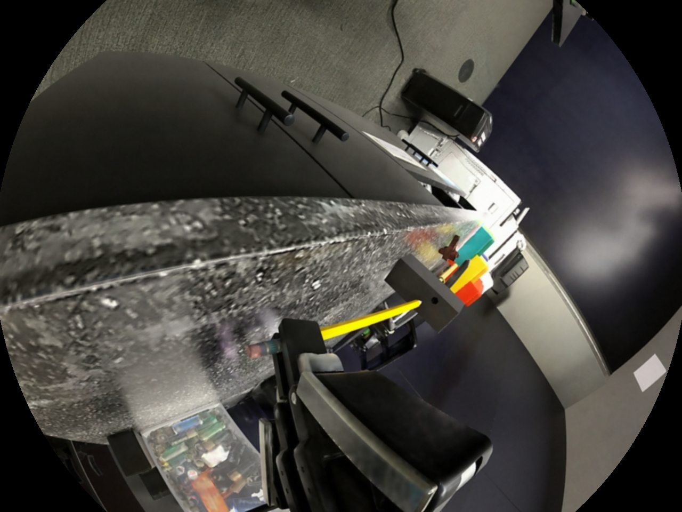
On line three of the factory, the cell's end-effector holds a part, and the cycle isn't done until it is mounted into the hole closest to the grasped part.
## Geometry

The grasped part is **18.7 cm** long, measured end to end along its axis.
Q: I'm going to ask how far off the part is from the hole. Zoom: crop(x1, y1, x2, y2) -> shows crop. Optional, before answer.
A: crop(380, 250, 480, 350)
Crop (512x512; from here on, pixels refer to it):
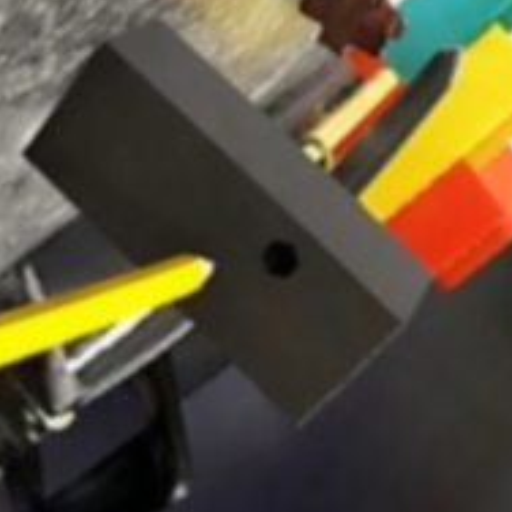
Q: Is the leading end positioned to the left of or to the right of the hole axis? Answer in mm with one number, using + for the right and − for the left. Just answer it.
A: -13.7
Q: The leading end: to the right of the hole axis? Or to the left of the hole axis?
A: Left
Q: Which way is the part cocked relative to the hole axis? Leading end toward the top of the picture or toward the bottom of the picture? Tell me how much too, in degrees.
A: Down, 9°
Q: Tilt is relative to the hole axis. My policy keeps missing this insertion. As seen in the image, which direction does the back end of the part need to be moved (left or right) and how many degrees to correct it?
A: Right, 4 degrees
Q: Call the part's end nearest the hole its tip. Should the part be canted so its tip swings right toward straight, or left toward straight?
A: Left
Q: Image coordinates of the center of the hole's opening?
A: (280, 259)
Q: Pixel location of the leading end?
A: (210, 264)
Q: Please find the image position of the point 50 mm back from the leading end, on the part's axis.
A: (91, 308)
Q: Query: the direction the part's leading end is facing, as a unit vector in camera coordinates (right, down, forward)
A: [0.69, 0.01, 0.73]
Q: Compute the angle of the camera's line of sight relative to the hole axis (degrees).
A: 26°
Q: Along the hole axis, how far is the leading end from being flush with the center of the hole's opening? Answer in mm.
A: 4.2 mm
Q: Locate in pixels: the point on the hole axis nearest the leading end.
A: (273, 266)
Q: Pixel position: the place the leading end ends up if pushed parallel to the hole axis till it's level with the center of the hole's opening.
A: (217, 258)
